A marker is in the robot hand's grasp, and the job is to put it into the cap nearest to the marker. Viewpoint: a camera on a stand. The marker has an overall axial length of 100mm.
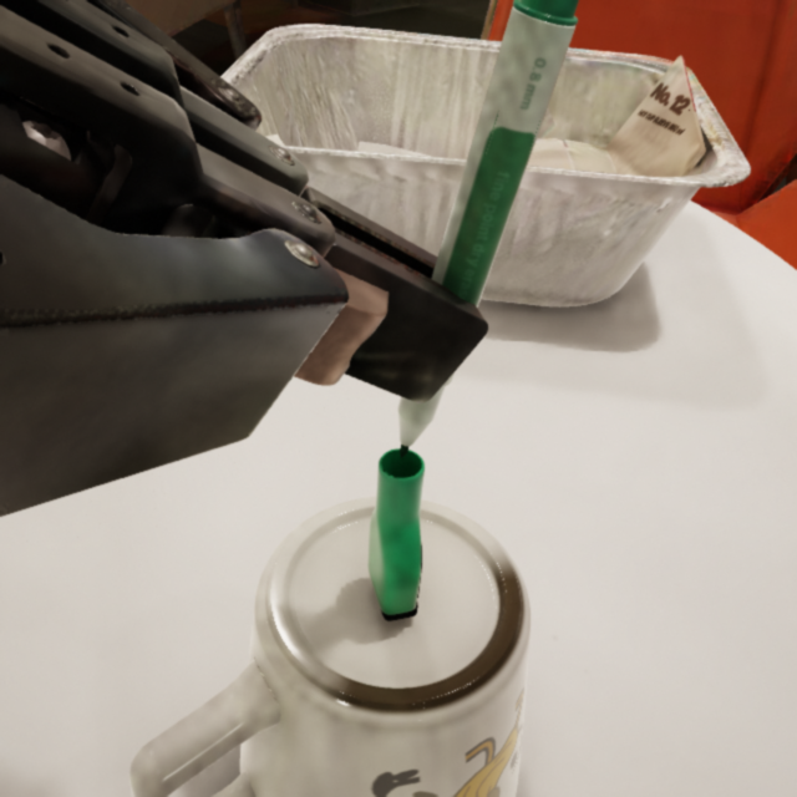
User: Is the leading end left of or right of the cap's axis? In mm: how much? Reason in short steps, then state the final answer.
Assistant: Leading end at (401, 458), cap at (401, 463)
Gap along the axis ≈ 1.4 mm
Pushed straight in, it lands at (400, 462)
Its miss has a component of 1.0 px left
Scale that way ≈ 4.36 px/mm
Offset = 1.0 / 4.36 = 0.2 mm
So: left, 0.2 mm
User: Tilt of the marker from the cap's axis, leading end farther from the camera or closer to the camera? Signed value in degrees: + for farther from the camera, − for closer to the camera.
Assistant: -1
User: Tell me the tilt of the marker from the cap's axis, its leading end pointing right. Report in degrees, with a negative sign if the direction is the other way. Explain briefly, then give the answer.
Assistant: Leading end at (401, 458)
50 mm back along its center line: (462, 268)
If it were straight, that would be at (417, 264)
The difference has a component of 45.6 px right
At about 5.3 px/mm, that's 45.6 / 5.3 = 8.6 mm
Its top leans asin(8.6 / 50) = 10° that way, so its leading end points left
So: -10
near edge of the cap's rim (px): (400, 477)
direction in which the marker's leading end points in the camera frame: [-0.23, 0.77, 0.60]
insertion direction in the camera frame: [-0.06, 0.78, 0.63]
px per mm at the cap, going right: 4.4
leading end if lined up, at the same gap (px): (402, 459)
